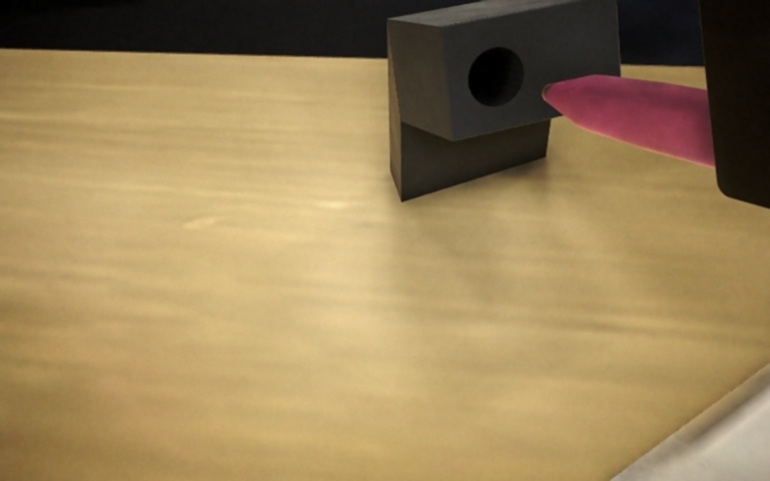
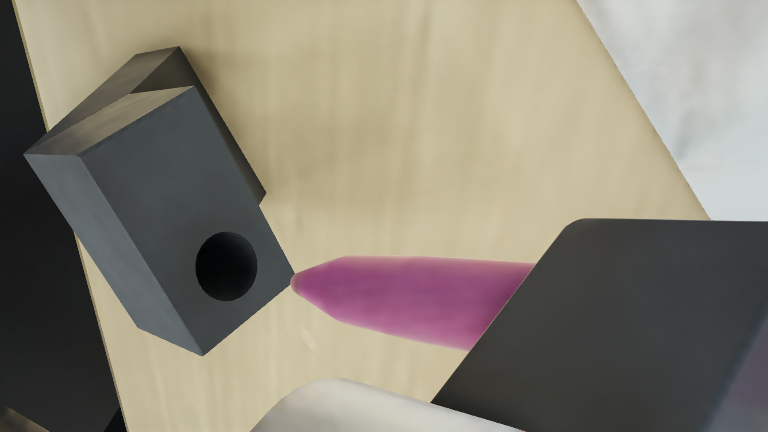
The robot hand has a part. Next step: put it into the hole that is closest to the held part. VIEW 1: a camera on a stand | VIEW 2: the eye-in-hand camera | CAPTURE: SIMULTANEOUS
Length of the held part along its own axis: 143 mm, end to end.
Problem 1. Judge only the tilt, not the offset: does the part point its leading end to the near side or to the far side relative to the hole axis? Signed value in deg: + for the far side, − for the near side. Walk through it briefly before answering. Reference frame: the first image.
If it were straight, the part would be seen about 31° from end-on
It's seen about 35° from end-on
Its tail end leans 35 - 31 = 4° to the far side, so its leading end points to the near side
Answer: -4
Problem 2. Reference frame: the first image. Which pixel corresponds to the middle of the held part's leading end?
(547, 92)
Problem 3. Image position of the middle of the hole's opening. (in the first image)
(496, 77)
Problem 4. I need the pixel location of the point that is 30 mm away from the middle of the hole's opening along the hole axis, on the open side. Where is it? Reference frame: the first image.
(579, 96)
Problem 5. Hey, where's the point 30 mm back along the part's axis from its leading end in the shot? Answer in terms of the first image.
(660, 117)
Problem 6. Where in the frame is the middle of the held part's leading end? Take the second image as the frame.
(296, 282)
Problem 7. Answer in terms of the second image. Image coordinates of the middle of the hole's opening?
(227, 266)
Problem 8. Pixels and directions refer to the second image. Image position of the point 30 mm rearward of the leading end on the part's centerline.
(432, 300)
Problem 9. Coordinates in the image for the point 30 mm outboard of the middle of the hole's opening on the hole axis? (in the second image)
(332, 291)
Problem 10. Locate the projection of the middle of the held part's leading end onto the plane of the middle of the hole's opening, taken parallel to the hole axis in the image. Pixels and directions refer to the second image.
(230, 266)
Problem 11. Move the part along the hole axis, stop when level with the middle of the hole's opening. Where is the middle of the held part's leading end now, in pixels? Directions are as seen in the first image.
(494, 79)
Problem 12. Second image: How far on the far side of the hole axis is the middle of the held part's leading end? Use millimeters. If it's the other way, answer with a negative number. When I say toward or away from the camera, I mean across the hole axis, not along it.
+0.6
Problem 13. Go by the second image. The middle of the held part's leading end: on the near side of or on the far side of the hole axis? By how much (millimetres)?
Far side, 0.6 mm
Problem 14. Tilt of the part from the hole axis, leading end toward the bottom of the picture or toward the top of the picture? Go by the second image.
Down
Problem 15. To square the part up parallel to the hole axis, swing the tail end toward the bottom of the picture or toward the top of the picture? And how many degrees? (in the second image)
Down, 3°
